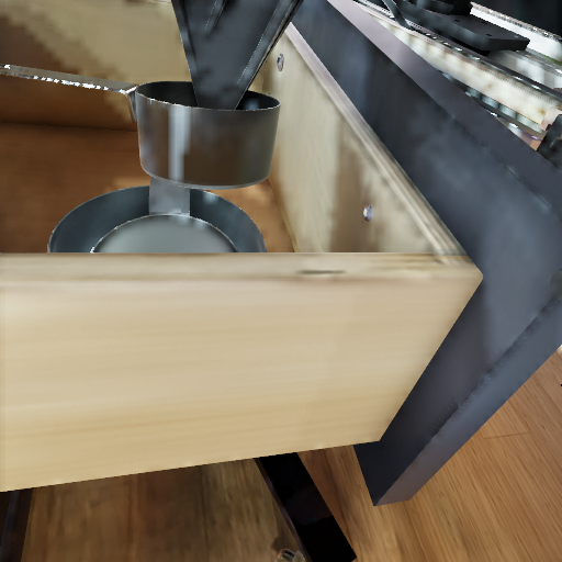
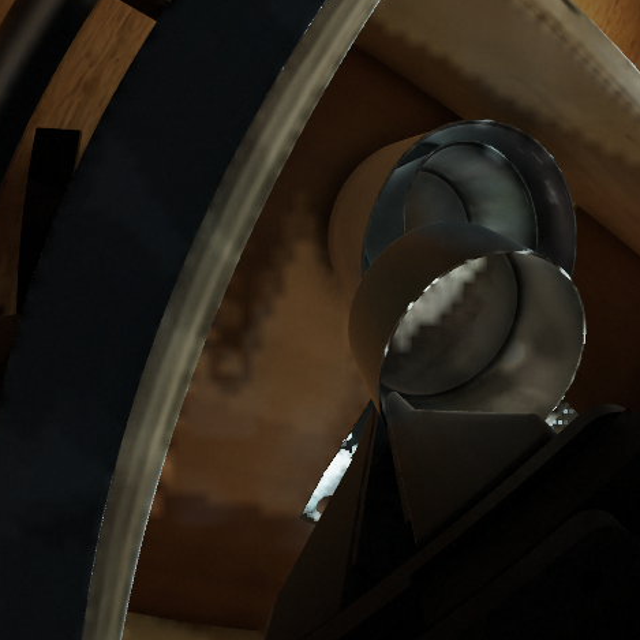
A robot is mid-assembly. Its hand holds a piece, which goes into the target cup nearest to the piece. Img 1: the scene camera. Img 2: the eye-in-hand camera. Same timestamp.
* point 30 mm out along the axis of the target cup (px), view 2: (540,261)
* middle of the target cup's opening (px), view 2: (479,249)
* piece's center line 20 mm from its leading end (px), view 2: (474,346)
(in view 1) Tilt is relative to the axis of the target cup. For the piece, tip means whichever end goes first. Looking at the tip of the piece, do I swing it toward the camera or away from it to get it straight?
Away
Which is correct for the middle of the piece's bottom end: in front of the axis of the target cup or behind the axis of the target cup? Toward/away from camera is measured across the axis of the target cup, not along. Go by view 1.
behind
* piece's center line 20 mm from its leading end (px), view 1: (208,120)
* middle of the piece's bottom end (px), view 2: (440,314)
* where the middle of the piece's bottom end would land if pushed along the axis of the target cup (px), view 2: (407,301)
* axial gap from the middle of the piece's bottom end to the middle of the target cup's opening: 19.8 mm
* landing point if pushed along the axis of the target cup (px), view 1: (202,208)
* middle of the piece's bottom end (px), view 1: (205,169)
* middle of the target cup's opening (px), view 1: (167,243)
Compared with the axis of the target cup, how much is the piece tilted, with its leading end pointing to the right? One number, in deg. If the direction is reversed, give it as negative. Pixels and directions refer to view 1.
1
